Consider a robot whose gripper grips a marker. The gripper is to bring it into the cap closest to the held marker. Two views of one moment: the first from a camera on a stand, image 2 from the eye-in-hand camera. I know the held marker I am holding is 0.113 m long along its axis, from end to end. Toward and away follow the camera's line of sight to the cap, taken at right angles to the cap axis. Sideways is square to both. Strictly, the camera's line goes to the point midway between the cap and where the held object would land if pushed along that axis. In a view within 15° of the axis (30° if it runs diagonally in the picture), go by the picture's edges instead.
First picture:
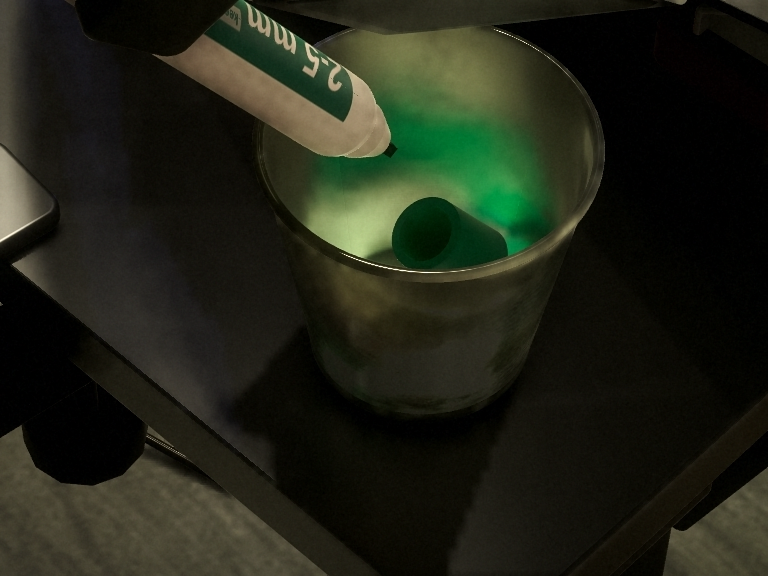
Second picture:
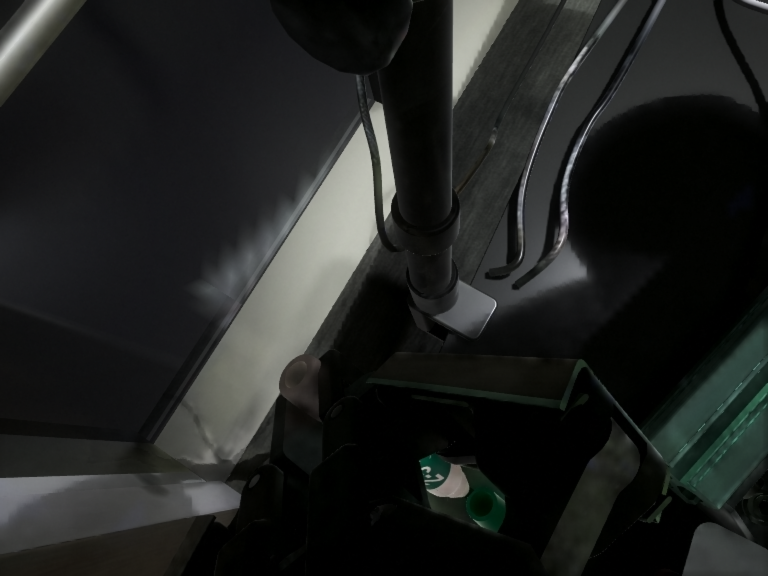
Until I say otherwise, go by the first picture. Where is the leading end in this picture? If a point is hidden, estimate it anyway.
(389, 147)

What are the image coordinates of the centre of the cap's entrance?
(425, 233)

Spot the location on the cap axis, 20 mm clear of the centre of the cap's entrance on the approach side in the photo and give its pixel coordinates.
(379, 200)

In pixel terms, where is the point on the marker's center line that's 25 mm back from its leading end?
(327, 108)

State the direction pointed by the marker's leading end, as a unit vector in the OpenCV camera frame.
[0.48, 0.26, 0.84]

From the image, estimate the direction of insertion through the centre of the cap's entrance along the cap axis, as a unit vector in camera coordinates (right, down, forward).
[0.48, 0.32, 0.82]

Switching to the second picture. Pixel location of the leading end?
(470, 492)

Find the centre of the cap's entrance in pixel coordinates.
(481, 503)

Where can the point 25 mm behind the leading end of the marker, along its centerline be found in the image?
(440, 472)

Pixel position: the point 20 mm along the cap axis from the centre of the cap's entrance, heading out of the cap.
(463, 488)

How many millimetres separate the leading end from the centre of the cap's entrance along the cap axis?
29.0 mm

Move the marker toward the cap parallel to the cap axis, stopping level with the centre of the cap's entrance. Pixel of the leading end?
(496, 514)

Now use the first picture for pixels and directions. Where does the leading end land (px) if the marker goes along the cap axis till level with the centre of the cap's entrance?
(455, 197)

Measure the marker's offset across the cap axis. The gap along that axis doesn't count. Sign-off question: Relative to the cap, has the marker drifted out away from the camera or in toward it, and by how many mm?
In toward the camera, 1.0 mm

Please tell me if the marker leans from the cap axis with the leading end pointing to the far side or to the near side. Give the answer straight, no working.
Far side

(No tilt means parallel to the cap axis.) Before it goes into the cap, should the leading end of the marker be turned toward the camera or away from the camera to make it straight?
toward

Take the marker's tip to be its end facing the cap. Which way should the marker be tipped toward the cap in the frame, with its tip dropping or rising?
dropping

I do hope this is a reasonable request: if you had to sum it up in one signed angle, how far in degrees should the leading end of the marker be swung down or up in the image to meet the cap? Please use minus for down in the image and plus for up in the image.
-2°

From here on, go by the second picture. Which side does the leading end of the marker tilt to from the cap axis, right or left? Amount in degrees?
Right, 4 deg

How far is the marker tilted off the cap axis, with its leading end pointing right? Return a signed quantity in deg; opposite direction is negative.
4

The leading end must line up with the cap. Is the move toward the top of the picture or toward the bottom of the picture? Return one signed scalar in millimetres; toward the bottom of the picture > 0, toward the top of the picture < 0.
-6.8

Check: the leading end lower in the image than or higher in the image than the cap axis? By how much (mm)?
Lower, 6.8 mm
